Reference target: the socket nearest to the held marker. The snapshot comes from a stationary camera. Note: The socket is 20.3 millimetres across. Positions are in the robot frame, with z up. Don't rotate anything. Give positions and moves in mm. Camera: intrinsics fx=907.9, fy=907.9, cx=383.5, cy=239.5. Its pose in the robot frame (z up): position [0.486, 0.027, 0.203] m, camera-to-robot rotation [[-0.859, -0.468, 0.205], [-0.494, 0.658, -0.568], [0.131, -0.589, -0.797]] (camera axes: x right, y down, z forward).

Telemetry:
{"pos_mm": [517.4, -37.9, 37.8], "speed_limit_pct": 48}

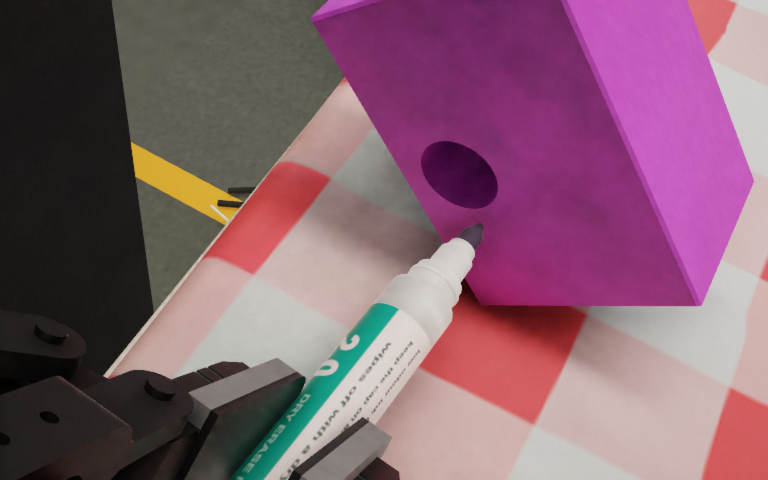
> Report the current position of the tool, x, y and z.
[517.4, -37.9, 37.8]

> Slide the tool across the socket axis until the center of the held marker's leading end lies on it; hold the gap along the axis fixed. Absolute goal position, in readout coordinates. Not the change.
[527.0, -37.9, 46.2]

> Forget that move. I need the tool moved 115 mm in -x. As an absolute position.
[402.4, -37.9, 37.8]
